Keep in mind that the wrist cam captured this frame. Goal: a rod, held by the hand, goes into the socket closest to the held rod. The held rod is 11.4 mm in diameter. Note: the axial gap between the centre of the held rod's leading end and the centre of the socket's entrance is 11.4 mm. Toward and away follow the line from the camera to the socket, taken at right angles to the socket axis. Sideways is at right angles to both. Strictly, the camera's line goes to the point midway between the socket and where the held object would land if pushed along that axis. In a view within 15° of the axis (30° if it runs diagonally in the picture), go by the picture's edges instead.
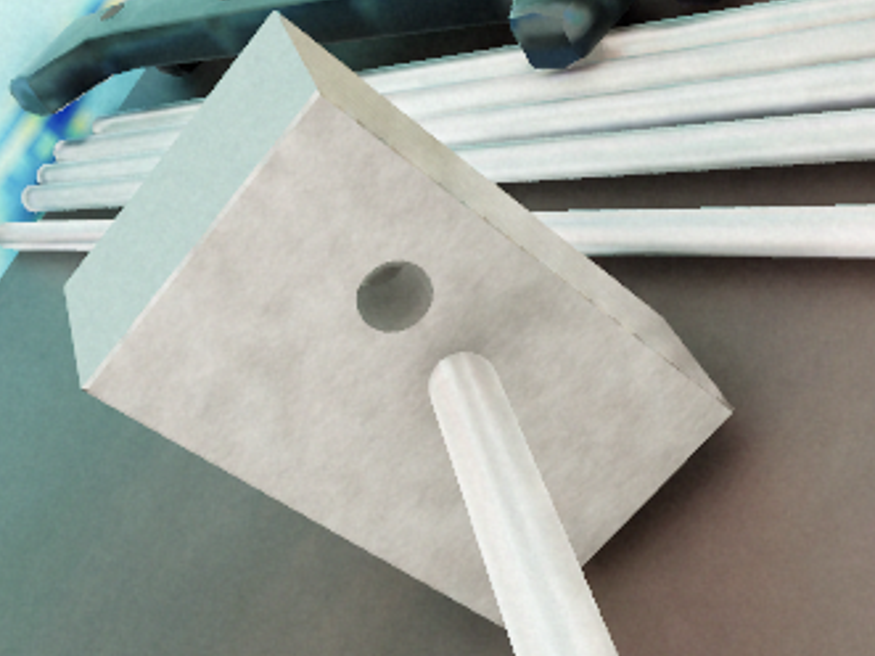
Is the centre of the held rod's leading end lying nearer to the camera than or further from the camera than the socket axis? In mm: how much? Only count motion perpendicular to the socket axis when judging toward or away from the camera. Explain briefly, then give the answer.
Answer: Leading end at (463, 384), socket at (395, 296)
Gap along the axis ≈ 11.4 mm
Pushed straight in, it lands at (445, 350)
Its miss has a component of 71.0 px further from the camera
Scale that way ≈ 5.13 px/mm
Offset = 71.0 / 5.13 = 13.8 mm
=> further, 13.8 mm

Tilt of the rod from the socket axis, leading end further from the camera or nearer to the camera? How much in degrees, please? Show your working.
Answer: Leading end at (463, 384)
50 mm back along its center line: (516, 526)
If it were straight, that would be at (557, 562)
The difference has a component of 46.8 px nearer to the camera
At about 5.42 px/mm, that's 46.8 / 5.42 = 8.6 mm
Its back end leans asin(8.6 / 50) = 10° that way, so its leading end points further from the camera
=> further, 10°

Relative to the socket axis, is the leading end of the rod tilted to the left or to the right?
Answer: right

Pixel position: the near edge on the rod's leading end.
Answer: (448, 355)

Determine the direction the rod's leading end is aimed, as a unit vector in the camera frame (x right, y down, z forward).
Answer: [-0.15, -0.51, 0.85]

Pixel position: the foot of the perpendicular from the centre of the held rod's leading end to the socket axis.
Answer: (411, 329)
